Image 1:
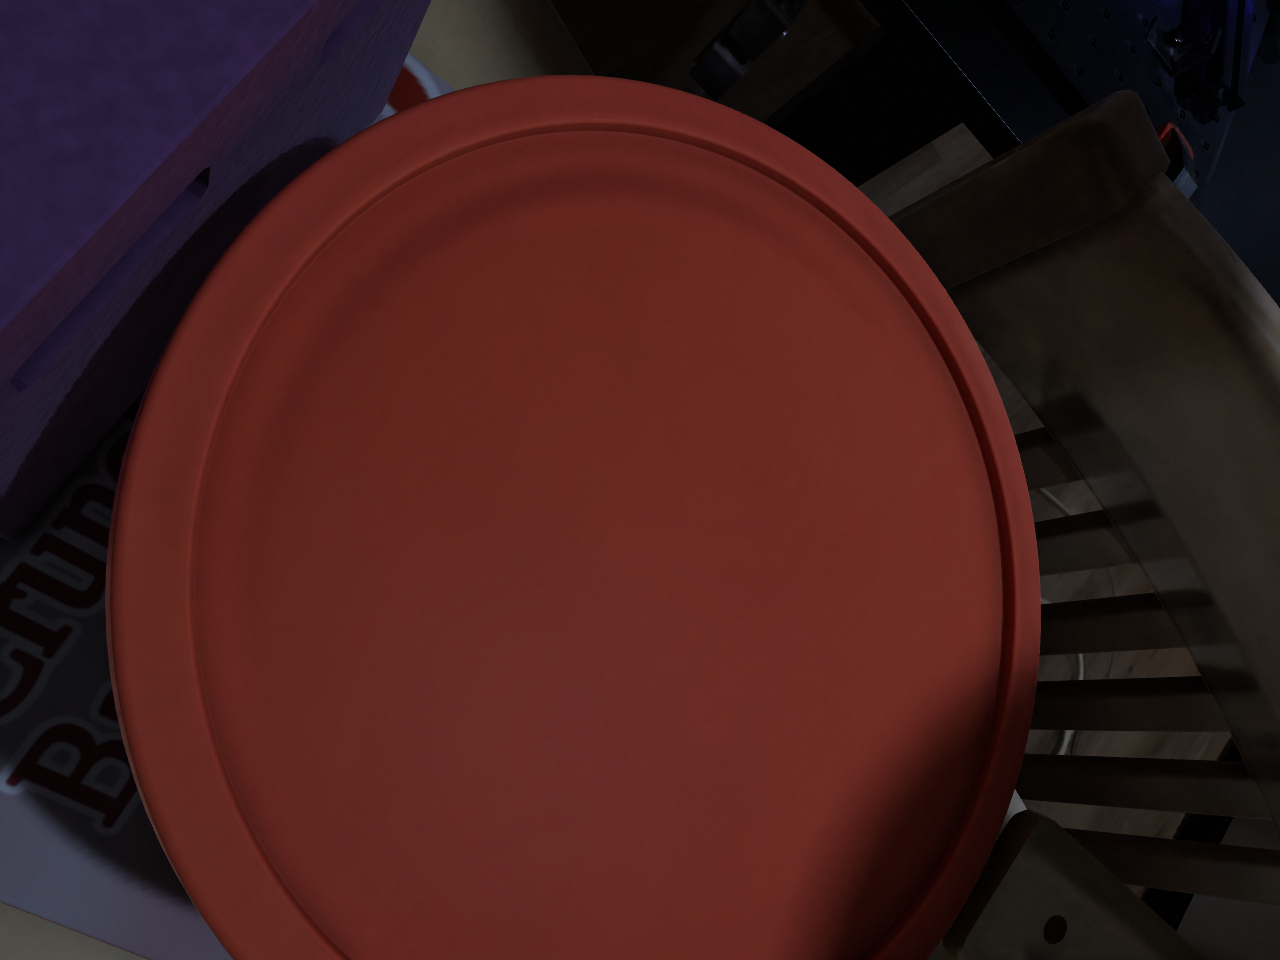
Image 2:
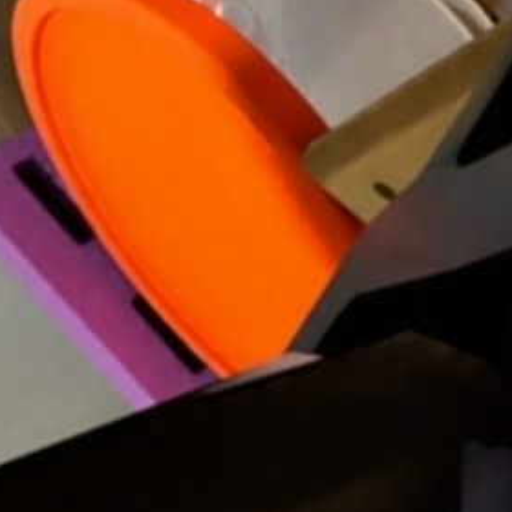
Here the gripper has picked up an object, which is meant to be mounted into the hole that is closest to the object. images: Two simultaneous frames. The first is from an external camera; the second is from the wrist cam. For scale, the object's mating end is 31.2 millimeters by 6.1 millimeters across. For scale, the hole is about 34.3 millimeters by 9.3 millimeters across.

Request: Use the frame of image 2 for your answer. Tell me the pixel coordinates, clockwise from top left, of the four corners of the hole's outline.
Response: (127, 301), (152, 284), (217, 358), (195, 377)
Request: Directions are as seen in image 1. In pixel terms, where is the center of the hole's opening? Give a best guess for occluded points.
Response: (117, 276)
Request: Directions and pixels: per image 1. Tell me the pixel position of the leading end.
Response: (988, 877)
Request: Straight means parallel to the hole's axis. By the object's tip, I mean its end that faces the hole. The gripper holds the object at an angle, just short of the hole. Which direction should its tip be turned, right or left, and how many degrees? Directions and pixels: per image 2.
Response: Right, 2 degrees
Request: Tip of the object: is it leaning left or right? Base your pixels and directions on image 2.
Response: Left.
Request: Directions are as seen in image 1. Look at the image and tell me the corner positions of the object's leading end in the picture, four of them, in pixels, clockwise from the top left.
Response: (1019, 803), (1041, 815), (954, 956), (934, 938)
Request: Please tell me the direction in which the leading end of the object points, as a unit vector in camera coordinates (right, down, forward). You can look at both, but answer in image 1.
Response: [-0.73, -0.62, -0.27]
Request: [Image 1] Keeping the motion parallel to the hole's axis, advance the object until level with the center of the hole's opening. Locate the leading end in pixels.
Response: (115, 278)
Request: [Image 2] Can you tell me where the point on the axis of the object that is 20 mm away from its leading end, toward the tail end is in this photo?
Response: (397, 180)
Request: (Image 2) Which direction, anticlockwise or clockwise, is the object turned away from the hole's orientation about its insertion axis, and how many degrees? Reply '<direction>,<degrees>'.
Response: anticlockwise,12
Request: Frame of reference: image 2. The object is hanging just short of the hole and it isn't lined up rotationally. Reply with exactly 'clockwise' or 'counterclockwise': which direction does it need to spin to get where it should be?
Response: clockwise
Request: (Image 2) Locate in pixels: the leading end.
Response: (357, 200)
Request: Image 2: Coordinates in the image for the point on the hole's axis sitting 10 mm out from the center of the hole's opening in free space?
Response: (180, 325)
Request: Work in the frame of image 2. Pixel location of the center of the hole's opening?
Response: (173, 330)
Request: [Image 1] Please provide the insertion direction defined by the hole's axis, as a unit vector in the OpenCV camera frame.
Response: [-0.75, -0.57, -0.33]
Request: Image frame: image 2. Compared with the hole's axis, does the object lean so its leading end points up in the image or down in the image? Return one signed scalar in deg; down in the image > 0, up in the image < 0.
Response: -4
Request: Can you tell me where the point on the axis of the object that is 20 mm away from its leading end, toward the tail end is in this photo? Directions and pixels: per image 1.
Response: (1054, 930)
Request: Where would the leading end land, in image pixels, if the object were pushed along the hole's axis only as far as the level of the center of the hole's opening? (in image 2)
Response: (174, 331)
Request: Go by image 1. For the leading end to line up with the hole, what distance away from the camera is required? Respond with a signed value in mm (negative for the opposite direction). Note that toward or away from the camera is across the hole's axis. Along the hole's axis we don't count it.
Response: 0
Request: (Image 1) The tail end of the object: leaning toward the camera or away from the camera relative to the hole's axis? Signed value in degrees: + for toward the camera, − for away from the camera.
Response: 3
